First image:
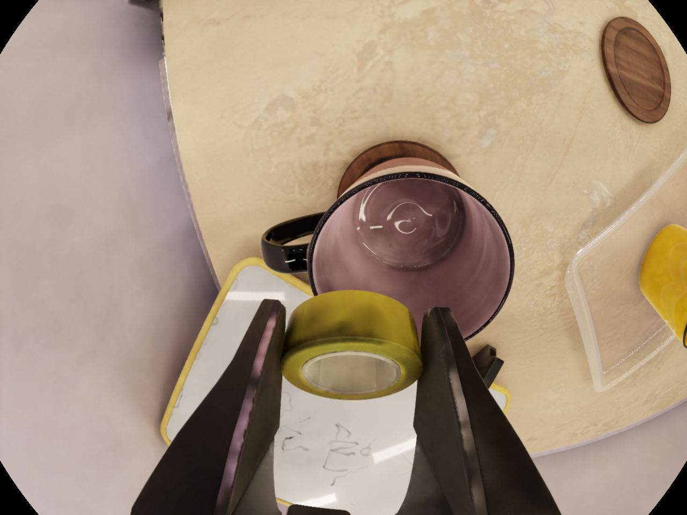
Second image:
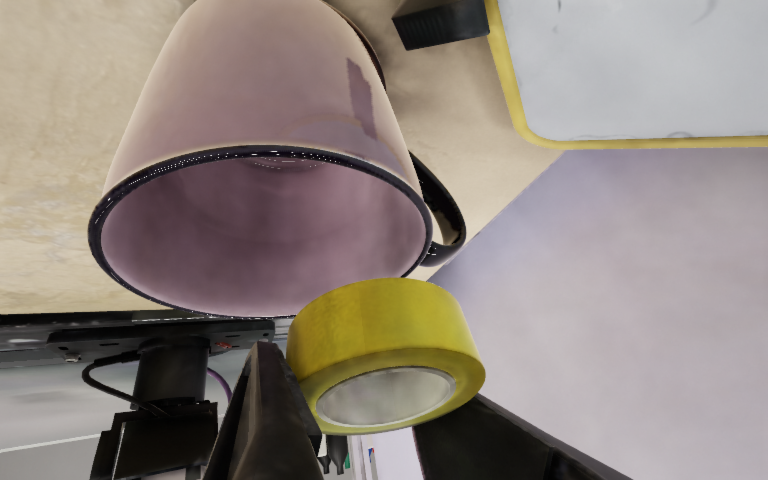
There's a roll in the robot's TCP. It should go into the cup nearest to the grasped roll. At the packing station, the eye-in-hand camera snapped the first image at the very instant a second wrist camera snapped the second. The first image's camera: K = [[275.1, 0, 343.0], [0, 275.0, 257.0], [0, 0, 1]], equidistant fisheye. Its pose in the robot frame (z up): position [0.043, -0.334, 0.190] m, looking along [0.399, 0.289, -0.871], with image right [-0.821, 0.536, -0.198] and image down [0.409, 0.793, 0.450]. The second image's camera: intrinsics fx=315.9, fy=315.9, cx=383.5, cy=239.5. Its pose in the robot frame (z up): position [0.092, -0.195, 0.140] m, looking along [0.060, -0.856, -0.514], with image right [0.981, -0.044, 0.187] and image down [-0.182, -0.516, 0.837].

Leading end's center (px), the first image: (351, 333)
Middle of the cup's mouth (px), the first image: (411, 280)
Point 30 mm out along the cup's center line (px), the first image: (412, 328)
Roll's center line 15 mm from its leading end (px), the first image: (351, 369)
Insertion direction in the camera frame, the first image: [0.20, -0.45, 0.87]
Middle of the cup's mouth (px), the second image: (287, 262)
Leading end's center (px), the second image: (377, 333)
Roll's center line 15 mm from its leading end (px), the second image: (385, 389)
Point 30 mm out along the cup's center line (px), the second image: (291, 366)
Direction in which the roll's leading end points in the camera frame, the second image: [-0.15, -0.67, 0.72]
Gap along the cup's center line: 25 mm
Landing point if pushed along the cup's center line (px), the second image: (363, 253)
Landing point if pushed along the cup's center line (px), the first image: (361, 294)
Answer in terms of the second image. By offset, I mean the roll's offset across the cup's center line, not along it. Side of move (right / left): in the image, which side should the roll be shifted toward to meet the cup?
Left
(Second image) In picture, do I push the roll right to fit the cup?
No
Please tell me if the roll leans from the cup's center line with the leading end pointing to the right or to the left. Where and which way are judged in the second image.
Right
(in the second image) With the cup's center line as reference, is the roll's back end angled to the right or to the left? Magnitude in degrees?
Left, 3 degrees
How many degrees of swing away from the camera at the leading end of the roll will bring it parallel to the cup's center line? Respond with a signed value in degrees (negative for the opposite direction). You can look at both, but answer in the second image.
-15
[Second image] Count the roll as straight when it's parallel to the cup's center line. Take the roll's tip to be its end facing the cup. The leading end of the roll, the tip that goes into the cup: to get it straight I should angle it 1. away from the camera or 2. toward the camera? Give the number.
2
